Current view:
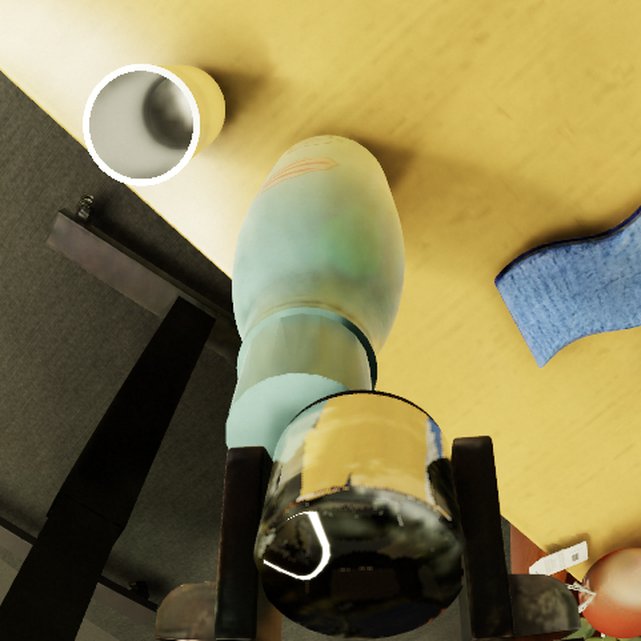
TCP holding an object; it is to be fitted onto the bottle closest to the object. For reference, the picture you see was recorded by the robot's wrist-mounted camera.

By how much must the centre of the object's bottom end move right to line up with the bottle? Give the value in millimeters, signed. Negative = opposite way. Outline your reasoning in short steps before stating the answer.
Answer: Leading end at (362, 462), bottle at (300, 440)
Gap along the axis ≈ 2.5 mm
Pushed straight on, it lands at (362, 456)
Its miss has a component of 62.6 px right
Scale that way ≈ 4.7 px/mm
Offset = 62.6 / 4.7 = 13.3 mm
Final answer: -13.3
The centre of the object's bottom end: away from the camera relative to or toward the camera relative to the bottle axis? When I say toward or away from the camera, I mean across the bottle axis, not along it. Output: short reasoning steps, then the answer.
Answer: Leading end at (362, 462), bottle at (300, 440)
Gap along the axis ≈ 2.5 mm
Pushed straight on, it lands at (362, 456)
Its miss has a component of 14.0 px away from the camera
Scale that way ≈ 3.86 px/mm
Offset = 14.0 / 3.86 = 3.6 mm
Final answer: Away
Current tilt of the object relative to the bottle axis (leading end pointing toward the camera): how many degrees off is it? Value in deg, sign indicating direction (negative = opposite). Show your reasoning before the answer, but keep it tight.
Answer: Leading end at (362, 462)
30 mm back along its center line: (363, 564)
If it were straight, that would be at (366, 561)
The difference has a component of 2.8 px away from the camera
At about 4.03 px/mm, that's 2.8 / 4.03 = 0.7 mm
Its back end leans asin(0.7 / 30) = 1° that way, so its leading end points toward the camera
Final answer: +1
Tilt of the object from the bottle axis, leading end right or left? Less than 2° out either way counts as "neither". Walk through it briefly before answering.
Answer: Leading end at (362, 462)
30 mm back along its center line: (363, 564)
If it were straight, that would be at (366, 561)
The difference has a component of 3.1 px left
At about 5.75 px/mm, that's 3.1 / 5.75 = 0.5 mm
Its back end leans asin(0.5 / 30) = 1° that way, so its leading end points right
Final answer: neither
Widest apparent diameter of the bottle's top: 151 px
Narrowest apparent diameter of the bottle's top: 124 px
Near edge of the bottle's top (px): (300, 372)
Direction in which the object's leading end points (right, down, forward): [0.04, -0.42, 0.91]
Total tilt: 2°
